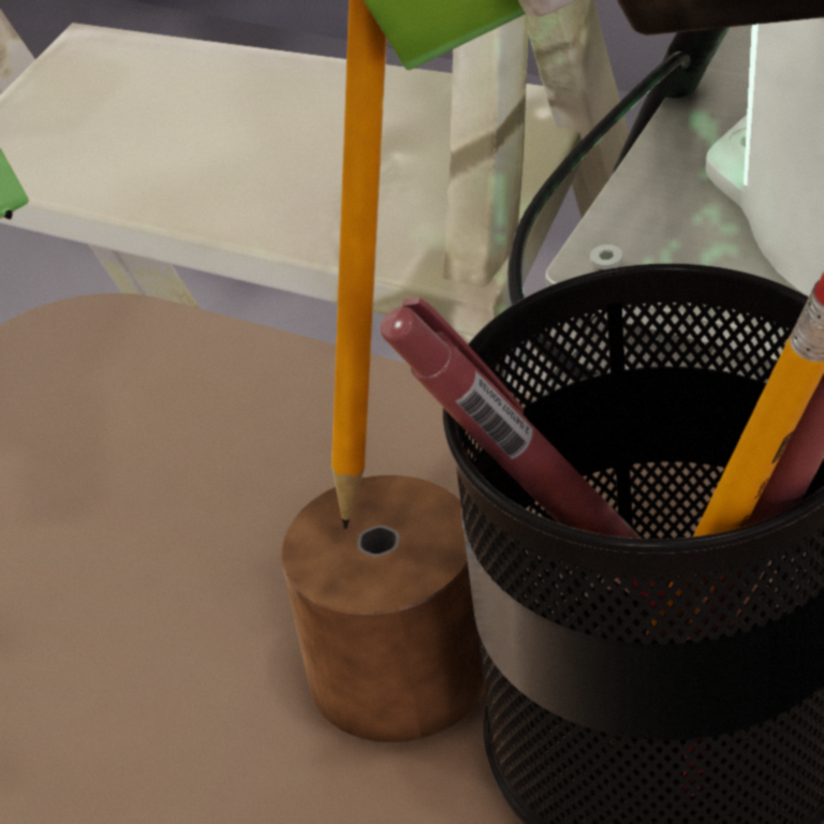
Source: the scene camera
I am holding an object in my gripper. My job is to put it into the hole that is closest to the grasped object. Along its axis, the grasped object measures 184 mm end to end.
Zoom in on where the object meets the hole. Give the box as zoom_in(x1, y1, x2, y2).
zoom_in(270, 410, 460, 600)
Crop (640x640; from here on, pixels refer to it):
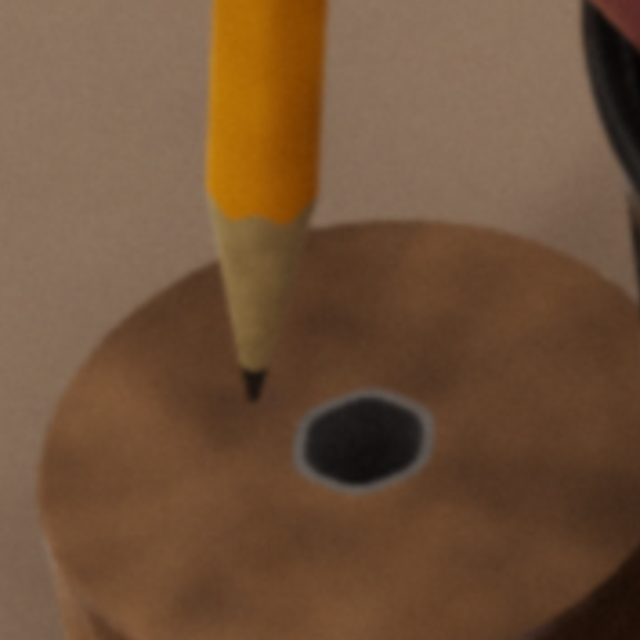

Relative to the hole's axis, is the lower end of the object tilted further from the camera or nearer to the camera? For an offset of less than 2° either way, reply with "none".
none

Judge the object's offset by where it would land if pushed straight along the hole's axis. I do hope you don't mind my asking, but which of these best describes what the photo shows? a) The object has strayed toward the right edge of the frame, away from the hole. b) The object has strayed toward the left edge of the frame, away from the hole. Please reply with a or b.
b

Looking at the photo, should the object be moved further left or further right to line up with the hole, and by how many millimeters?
Further right, 6.6 mm

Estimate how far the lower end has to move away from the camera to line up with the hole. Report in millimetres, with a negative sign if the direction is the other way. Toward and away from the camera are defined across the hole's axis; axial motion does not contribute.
-2.4

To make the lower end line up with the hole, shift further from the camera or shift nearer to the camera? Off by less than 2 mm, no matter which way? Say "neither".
Nearer

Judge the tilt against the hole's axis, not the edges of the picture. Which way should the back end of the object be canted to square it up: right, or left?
It should be canted left.

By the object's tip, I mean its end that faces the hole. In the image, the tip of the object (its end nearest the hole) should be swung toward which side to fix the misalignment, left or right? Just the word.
right
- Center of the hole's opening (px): (363, 441)
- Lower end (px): (253, 400)
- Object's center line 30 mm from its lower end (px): (268, 41)
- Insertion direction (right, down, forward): [0.11, 0.75, 0.65]
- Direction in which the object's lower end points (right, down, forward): [-0.05, 0.78, 0.62]
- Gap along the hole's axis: 3.0 mm
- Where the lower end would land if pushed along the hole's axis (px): (259, 433)
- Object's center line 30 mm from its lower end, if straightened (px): (189, 55)
